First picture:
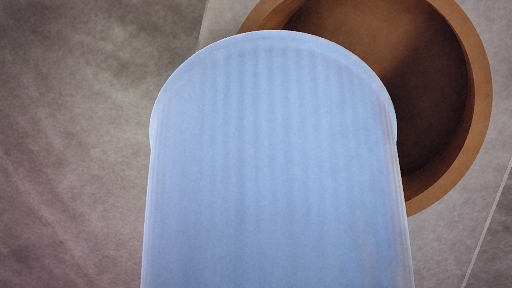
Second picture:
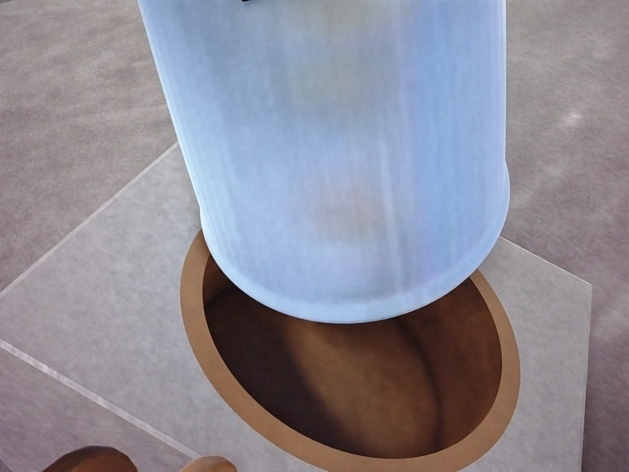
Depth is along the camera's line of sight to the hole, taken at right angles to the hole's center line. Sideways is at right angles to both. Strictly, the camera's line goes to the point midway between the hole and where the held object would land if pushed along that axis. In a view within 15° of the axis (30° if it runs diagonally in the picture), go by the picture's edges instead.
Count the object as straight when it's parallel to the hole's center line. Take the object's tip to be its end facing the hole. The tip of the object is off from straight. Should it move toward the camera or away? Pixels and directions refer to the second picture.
toward
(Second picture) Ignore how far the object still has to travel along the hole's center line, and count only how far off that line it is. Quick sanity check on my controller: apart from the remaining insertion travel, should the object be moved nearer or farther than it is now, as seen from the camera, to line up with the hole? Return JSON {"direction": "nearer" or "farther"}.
{"direction": "nearer"}
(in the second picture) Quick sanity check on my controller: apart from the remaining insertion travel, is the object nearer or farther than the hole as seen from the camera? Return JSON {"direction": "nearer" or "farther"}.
{"direction": "farther"}
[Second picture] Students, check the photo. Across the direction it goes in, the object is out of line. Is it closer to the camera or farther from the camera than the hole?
Farther
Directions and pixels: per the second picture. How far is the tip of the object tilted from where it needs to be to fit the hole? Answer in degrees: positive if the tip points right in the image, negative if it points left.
+19°
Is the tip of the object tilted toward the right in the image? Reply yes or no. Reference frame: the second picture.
yes
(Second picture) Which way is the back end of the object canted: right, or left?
It's canted left.
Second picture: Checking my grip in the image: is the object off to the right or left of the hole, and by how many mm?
Left, 17.6 mm
